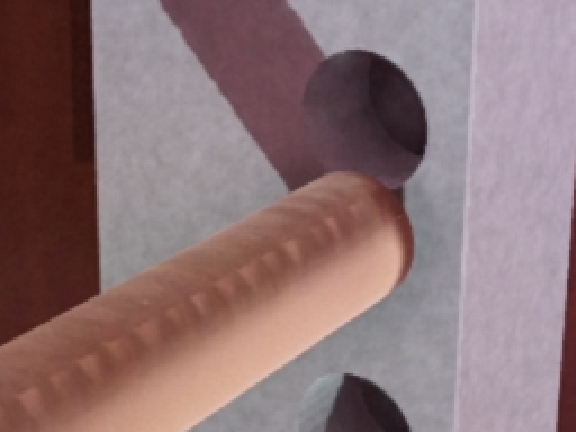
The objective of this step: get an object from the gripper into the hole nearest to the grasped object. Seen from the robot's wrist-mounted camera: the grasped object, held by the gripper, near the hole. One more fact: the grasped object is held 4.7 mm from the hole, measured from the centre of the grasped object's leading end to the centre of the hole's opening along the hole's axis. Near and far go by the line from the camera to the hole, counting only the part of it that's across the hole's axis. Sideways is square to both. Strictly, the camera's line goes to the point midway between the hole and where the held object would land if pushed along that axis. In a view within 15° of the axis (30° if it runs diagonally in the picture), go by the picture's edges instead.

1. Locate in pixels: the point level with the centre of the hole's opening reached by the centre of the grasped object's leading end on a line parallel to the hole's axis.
(376, 223)

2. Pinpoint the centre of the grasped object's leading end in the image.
(355, 235)

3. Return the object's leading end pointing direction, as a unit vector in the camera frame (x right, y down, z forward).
[0.50, -0.30, 0.81]

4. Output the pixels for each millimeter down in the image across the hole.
8.7

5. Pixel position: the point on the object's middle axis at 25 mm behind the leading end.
(234, 307)

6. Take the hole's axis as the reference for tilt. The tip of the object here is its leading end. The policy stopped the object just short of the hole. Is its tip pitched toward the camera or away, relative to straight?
Its tip is pitched away from the camera.

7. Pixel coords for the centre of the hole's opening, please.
(363, 121)

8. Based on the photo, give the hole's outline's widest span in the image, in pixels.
147

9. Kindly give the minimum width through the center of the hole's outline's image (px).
119

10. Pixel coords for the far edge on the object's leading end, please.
(307, 259)

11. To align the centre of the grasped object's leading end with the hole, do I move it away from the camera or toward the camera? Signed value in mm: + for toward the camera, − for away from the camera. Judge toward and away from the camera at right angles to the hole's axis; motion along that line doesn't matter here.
5.1
